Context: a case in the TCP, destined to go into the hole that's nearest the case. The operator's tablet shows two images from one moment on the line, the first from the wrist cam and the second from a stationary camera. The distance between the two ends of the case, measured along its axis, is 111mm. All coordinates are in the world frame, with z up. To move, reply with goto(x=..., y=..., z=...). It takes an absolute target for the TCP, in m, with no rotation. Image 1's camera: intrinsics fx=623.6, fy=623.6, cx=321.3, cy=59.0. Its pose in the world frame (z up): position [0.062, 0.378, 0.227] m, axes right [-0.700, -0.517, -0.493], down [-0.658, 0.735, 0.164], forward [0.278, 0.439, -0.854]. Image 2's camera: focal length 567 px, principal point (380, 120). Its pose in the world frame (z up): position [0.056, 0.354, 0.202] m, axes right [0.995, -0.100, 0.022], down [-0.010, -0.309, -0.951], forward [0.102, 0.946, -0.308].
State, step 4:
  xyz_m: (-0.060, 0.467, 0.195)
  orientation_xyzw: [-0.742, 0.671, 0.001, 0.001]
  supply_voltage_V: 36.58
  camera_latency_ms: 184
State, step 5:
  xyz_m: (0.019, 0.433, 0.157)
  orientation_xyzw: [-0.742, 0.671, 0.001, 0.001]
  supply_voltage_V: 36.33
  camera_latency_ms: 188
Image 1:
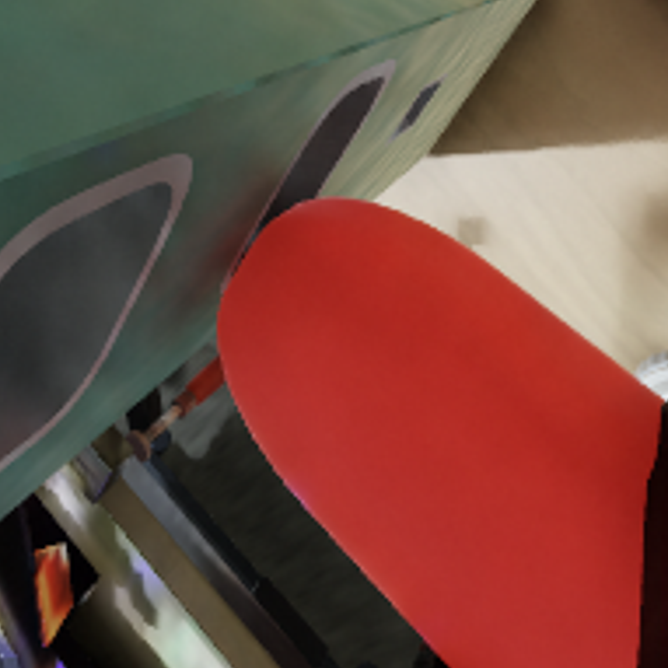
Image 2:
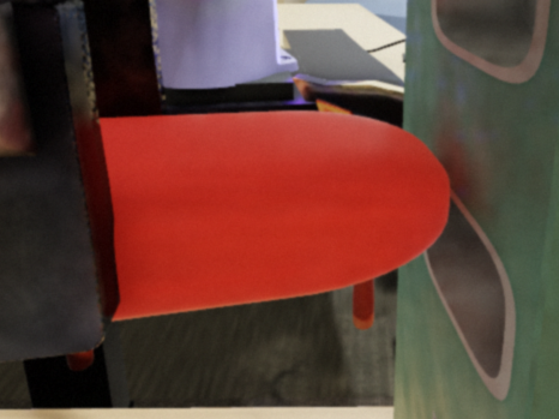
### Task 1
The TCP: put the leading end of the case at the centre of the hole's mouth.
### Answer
goto(x=0.022, y=0.428, z=0.144)
